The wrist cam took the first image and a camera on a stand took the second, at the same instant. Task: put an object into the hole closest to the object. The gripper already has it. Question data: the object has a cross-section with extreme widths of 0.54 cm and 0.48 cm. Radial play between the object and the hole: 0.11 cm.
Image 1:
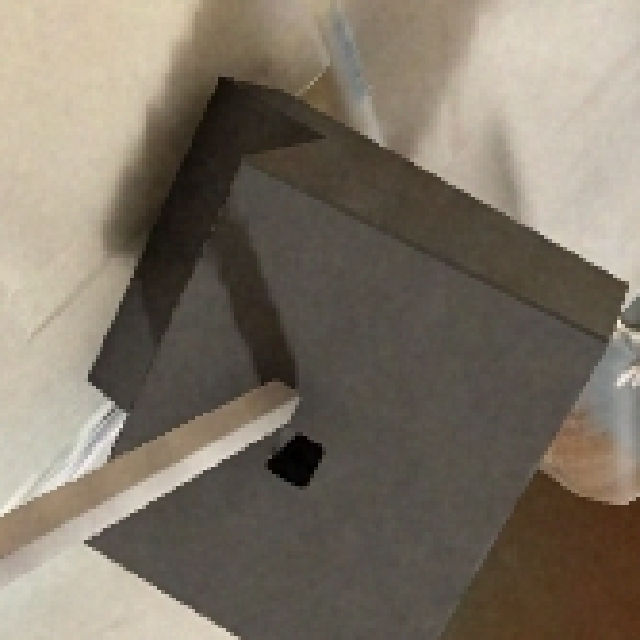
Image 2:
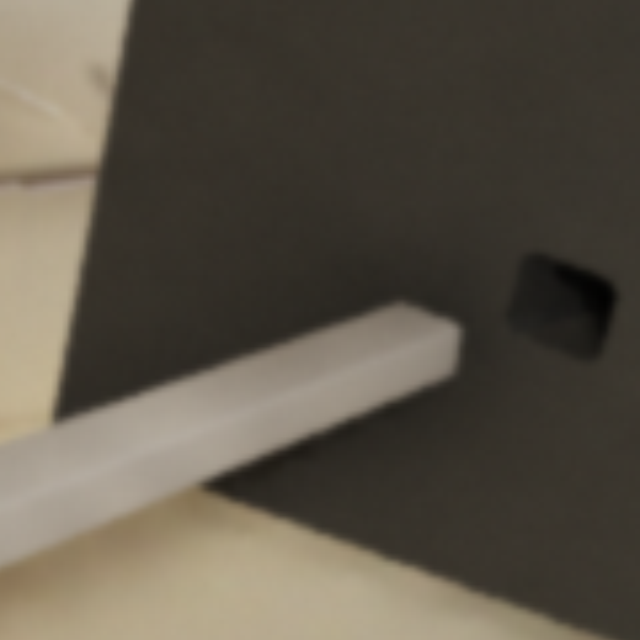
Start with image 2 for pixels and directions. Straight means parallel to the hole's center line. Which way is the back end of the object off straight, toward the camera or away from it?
Away from the camera, by 3°.

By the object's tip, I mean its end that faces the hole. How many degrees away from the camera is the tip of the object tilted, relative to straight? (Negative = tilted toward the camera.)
-3°

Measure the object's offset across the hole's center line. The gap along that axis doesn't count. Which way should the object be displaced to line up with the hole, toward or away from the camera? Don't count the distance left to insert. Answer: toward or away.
toward

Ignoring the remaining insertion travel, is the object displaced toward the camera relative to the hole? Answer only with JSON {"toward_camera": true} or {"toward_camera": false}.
{"toward_camera": false}

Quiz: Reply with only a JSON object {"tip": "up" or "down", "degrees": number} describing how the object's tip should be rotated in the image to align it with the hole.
{"tip": "down", "degrees": 4}

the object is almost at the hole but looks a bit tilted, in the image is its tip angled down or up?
its tip is angled up.

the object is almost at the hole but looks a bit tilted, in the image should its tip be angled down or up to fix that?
its tip should be angled down.
